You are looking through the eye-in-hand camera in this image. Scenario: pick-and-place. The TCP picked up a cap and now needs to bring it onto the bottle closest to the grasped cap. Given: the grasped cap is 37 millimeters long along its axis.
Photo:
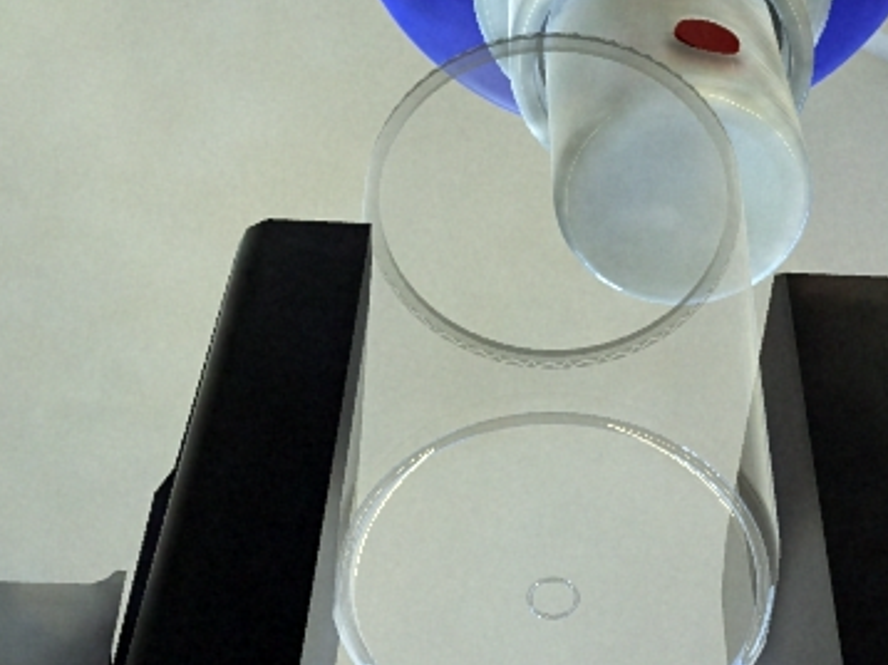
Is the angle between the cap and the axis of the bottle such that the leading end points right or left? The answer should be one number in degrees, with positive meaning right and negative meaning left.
0

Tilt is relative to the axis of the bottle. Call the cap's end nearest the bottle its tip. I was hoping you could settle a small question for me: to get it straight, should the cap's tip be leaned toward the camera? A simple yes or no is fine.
Yes

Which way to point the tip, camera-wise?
Toward the camera.
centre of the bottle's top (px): (684, 203)
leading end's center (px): (552, 203)
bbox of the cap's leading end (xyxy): [365, 33, 741, 360]
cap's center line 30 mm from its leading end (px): (552, 505)
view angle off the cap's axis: 29 degrees
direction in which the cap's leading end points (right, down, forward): [0.01, -0.44, 0.90]
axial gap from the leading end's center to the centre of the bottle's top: 1 mm
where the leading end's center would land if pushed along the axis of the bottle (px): (552, 195)
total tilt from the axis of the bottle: 2 degrees
